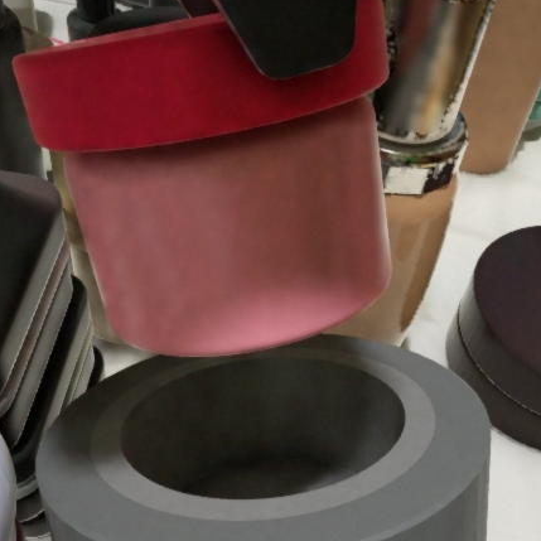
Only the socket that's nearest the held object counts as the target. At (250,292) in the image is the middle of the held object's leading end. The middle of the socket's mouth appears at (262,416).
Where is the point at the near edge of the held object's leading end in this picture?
(257,354)

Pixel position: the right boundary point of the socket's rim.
(402,402)

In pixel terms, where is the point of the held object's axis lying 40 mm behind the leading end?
(201,48)

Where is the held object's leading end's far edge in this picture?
(245,249)

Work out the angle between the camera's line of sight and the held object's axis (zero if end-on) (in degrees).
69°

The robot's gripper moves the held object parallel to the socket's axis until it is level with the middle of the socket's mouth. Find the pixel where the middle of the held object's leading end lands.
(262,417)

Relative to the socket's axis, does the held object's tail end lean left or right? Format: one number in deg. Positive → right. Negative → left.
-5

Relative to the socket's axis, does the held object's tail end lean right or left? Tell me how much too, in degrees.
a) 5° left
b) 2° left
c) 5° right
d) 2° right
a

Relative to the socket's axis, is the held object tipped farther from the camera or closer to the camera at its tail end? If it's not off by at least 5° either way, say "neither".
neither

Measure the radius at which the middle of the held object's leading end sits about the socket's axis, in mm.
0.7 mm
